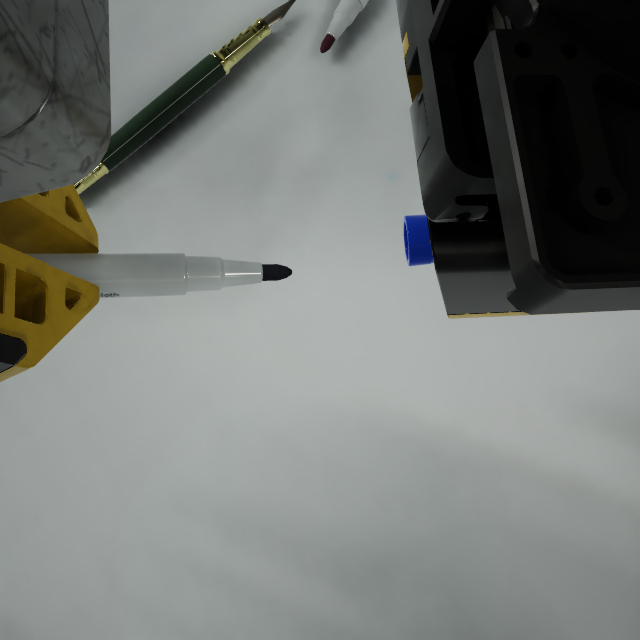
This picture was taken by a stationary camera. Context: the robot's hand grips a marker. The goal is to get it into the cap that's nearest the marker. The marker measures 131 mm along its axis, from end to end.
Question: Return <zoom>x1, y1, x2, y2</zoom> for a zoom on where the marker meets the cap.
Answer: <zoom>150, 100, 450, 400</zoom>
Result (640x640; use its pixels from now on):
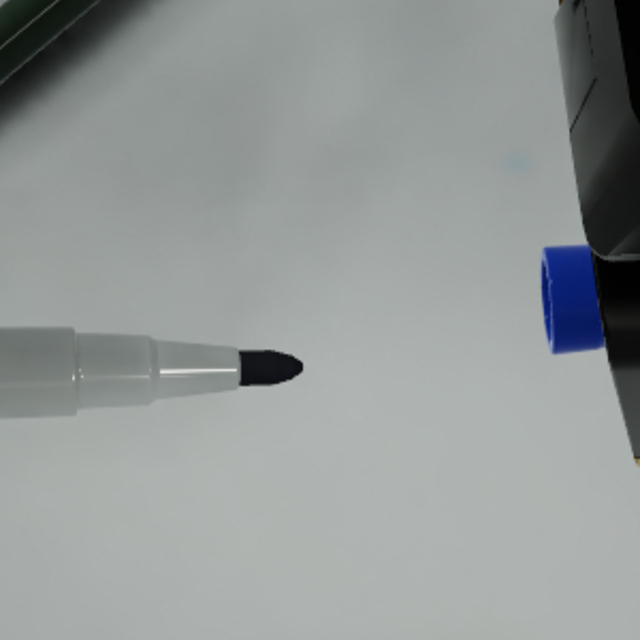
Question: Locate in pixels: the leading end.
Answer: (302, 367)
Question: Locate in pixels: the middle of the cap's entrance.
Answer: (546, 301)
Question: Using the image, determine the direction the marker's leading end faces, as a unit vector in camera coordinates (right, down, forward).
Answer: [0.97, -0.04, 0.22]
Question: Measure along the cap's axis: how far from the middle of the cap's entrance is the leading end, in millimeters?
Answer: 32.0 mm
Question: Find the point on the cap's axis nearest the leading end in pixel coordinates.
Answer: (298, 325)
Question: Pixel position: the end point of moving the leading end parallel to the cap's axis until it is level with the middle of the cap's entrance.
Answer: (549, 343)
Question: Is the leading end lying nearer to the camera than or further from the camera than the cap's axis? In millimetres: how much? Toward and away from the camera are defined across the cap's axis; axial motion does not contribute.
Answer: Can't tell exactly from this view: probably between 6.0 mm nearer and 7.0 mm further. I'd look again from closer, or from another side.
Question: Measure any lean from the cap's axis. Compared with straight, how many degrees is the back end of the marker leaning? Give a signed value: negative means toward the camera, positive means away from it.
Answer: -15°
